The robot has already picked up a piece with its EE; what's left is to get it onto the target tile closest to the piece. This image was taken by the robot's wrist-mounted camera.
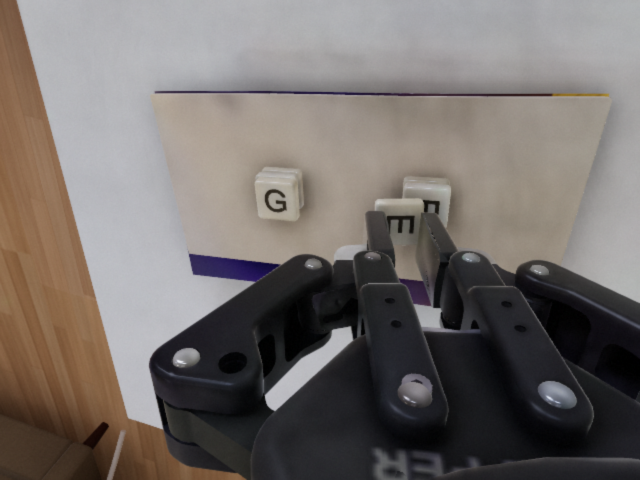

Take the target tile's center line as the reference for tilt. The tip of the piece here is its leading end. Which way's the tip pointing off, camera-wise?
Away from the camera.
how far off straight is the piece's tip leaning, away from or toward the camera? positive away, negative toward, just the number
+6°
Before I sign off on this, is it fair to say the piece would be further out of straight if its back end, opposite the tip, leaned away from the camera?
No
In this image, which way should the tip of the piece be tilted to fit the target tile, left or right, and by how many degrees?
Right, 13 degrees
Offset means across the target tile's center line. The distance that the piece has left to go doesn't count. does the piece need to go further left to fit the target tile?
no
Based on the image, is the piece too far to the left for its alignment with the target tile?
Yes
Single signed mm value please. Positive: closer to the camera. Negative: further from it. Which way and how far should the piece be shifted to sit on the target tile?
2.4
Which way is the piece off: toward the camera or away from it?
Away from the camera, 2.4 mm.
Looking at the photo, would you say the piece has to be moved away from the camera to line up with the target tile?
No
